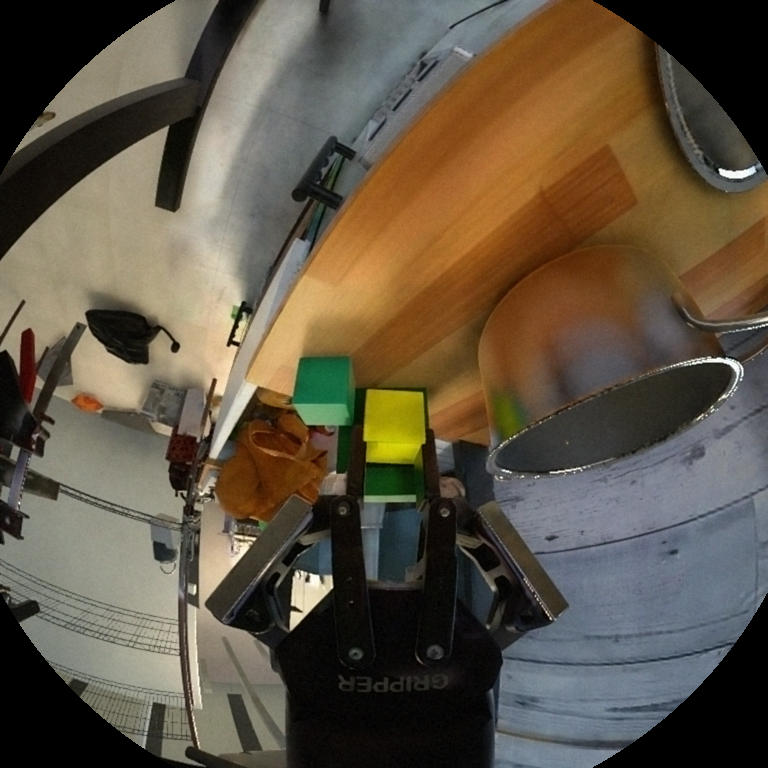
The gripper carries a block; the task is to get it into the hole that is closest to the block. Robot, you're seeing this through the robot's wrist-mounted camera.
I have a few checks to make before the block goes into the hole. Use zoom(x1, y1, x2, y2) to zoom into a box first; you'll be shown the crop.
zoom(320, 380, 430, 490)
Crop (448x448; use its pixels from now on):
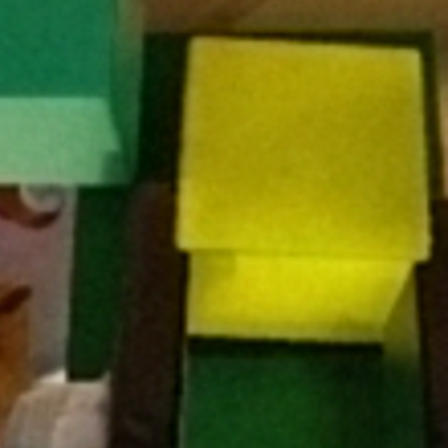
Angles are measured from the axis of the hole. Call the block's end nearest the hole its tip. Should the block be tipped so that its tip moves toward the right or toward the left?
Its tip should move toward the right.
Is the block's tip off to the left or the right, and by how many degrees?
The left, 4.8°
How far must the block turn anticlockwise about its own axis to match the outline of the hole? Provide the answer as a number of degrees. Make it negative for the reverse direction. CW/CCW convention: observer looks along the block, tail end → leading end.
1.5
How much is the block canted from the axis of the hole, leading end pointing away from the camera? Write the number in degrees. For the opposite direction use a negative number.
-4.5
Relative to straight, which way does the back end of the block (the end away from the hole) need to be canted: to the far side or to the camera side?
Camera side
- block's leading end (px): (283, 242)
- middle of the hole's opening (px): (285, 254)
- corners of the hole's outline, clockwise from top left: (182, 158), (386, 156), (396, 354), (177, 356)
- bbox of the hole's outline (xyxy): [177, 156, 396, 356]
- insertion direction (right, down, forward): [0.01, 0.51, 0.86]
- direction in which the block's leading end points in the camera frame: [-0.07, 0.57, 0.82]
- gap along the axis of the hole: 6.7 mm
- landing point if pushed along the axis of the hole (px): (283, 258)
